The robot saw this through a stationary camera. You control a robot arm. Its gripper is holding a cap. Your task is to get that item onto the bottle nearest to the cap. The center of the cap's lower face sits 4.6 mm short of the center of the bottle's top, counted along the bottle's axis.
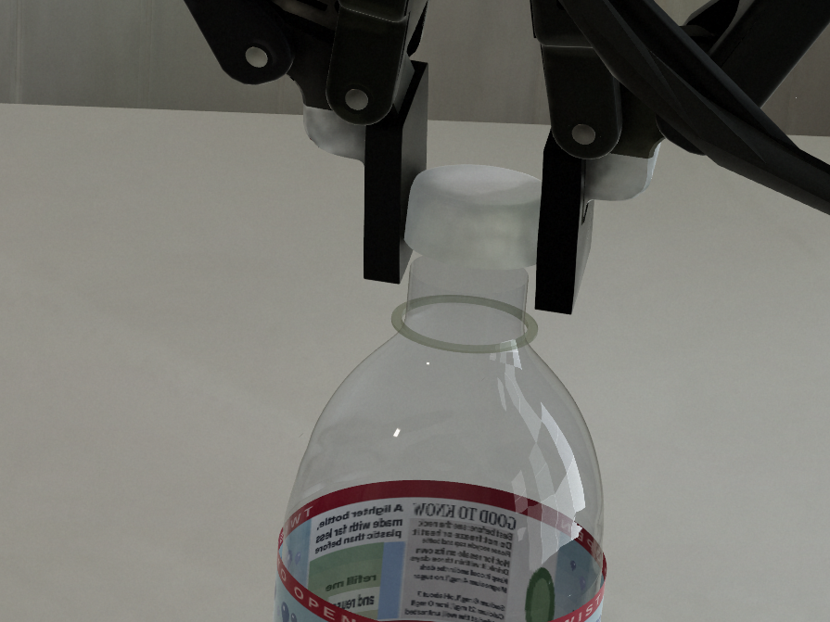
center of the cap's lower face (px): (477, 243)
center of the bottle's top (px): (469, 271)
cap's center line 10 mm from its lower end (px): (482, 193)
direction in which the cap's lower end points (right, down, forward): [-0.09, 0.93, 0.35]
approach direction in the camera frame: [-0.07, 0.93, 0.36]
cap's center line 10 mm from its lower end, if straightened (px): (482, 193)
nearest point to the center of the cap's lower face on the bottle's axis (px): (471, 248)
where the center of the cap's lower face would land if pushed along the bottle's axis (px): (475, 266)

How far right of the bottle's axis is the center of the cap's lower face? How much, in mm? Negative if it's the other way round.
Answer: +1.2

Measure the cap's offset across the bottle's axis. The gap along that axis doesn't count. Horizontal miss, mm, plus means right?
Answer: 1.2 mm

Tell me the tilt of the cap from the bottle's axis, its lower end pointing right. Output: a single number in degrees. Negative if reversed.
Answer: -1

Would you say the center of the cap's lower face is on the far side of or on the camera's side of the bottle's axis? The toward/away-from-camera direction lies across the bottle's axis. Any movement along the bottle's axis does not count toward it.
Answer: far side

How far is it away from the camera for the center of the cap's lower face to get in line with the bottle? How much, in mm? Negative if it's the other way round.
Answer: -2.9
